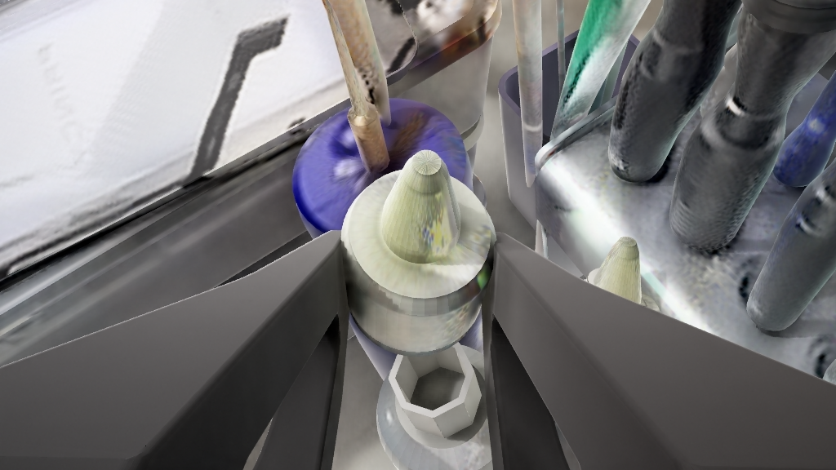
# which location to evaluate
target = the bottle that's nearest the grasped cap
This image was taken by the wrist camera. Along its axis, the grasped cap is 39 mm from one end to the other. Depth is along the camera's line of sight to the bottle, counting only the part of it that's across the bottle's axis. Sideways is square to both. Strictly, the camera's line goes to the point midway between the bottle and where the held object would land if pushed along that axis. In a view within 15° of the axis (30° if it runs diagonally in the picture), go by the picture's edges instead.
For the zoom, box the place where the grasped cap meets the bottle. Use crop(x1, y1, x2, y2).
crop(220, 70, 620, 470)
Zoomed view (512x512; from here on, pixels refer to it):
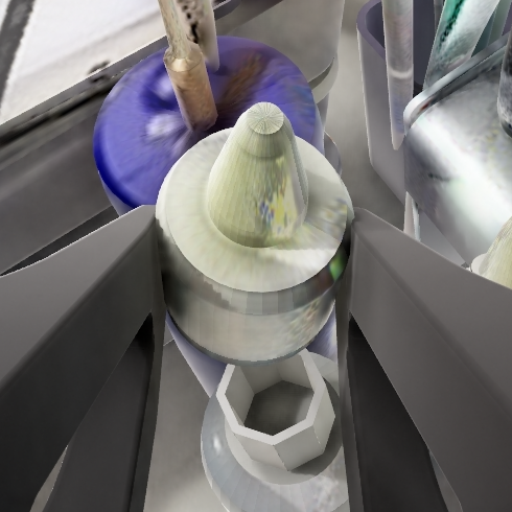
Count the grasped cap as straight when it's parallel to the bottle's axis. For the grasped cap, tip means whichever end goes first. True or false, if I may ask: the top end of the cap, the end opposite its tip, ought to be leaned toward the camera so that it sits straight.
False
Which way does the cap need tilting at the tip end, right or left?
Right
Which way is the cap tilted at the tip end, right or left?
Left
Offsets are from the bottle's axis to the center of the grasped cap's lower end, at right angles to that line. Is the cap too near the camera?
No
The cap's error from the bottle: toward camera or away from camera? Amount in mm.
Away from camera, 1.2 mm.
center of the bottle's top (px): (269, 390)
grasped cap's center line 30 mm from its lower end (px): (254, 164)
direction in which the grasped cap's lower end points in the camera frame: [-0.03, 0.47, 0.88]
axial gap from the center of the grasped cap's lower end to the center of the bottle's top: 36.9 mm
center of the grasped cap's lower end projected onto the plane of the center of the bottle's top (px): (285, 375)
